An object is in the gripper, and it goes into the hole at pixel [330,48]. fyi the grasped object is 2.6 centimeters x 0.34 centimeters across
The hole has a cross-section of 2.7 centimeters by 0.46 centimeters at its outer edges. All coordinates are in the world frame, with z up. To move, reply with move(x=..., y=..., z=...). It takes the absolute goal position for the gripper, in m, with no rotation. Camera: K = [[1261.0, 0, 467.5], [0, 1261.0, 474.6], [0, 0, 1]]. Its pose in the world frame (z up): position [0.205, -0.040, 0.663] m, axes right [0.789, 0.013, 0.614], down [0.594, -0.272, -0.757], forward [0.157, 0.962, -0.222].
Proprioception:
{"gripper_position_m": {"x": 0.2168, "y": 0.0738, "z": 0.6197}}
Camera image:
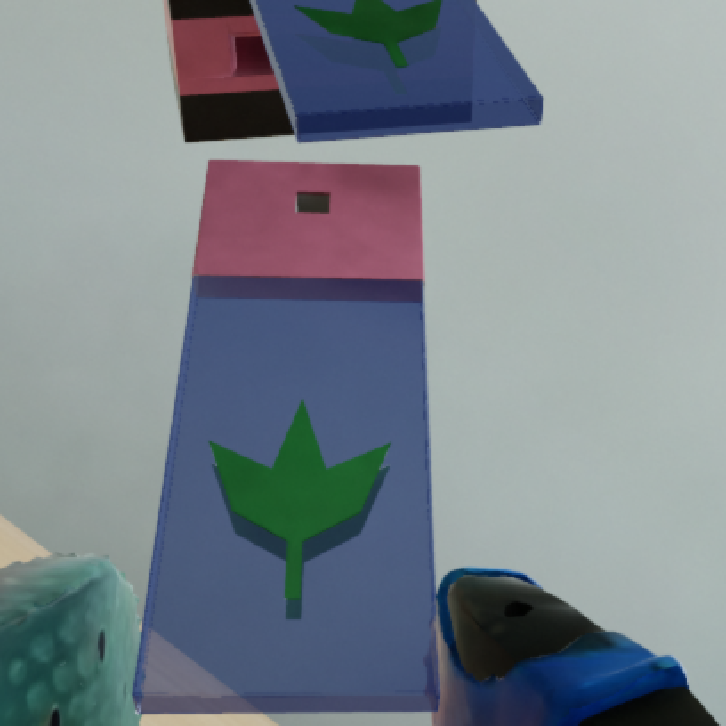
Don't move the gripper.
move(x=0.2168, y=0.0738, z=0.6197)

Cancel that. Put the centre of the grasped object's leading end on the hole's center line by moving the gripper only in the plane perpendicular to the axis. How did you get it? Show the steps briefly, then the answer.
Now at {"x": 0.2168, "y": 0.0738, "z": 0.6197}
Move by {"x": 0.0046, "y": 0.0012, "z": 0.0059}
x: 0.2168 + 0.0046 = 0.2214
y: 0.0738 + 0.0012 = 0.0750
z: 0.6197 + 0.0059 = 0.6256
Answer: move(x=0.2214, y=0.0750, z=0.6256)
